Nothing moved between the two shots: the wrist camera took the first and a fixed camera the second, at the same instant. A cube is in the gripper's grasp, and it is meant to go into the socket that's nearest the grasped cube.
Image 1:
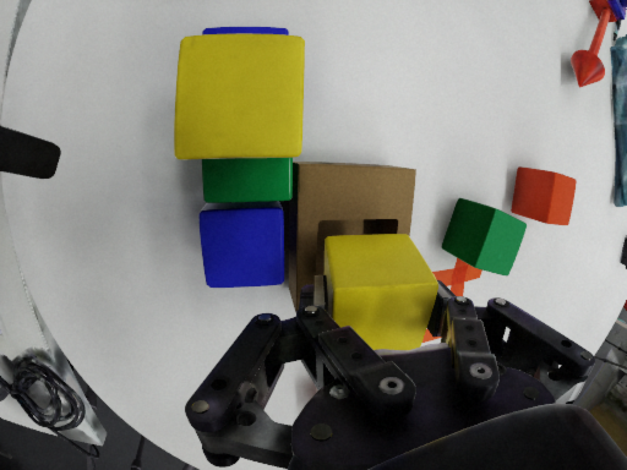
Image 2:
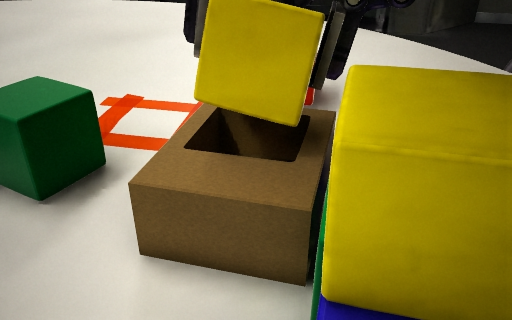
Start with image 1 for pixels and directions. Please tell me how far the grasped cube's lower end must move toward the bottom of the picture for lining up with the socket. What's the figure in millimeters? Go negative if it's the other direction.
-0.7
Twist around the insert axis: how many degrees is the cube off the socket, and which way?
4°, counterclockwise
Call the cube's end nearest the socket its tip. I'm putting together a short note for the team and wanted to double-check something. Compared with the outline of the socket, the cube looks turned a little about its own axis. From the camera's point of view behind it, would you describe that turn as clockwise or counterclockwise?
Counterclockwise
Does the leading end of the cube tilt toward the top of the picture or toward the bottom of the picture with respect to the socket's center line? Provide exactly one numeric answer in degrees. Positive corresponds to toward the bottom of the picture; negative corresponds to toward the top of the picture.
-12
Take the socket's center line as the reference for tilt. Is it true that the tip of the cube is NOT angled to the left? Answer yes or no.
yes
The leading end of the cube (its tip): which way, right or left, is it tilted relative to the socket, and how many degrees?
Right, 11°
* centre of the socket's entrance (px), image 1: (357, 259)
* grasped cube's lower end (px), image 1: (364, 268)
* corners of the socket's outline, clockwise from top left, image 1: (317, 219), (398, 219), (389, 292), (314, 299)
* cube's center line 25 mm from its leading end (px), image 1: (371, 294)
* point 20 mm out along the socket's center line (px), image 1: (368, 271)
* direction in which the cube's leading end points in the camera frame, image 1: [-0.01, -0.47, 0.88]
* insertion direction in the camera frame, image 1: [-0.20, -0.28, 0.94]
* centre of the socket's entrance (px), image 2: (251, 130)
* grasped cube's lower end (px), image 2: (252, 104)
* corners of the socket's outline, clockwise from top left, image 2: (218, 105), (312, 115), (295, 163), (182, 148)
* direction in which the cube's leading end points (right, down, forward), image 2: [-0.23, 0.91, 0.34]
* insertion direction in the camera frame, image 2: [-0.01, 0.87, 0.50]
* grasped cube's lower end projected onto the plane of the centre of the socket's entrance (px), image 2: (252, 130)
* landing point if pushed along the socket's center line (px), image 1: (356, 260)
